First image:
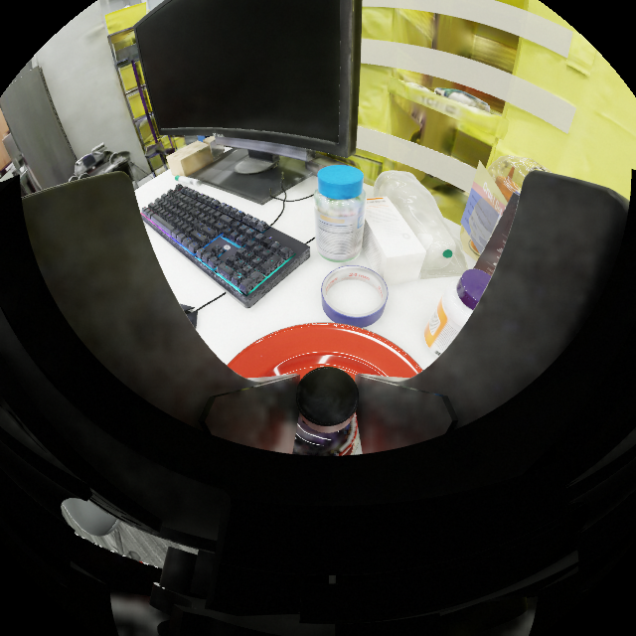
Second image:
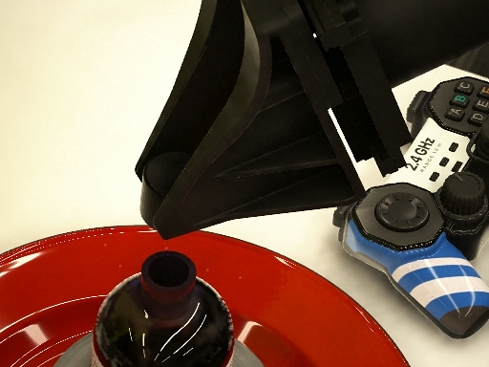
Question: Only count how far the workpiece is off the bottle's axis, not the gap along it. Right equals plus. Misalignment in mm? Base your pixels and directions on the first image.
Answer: 8.1 mm
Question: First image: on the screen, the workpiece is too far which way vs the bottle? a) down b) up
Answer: a
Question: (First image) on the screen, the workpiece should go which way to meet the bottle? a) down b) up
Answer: b
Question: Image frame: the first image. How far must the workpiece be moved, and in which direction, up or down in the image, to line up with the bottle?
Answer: 2.9 mm up
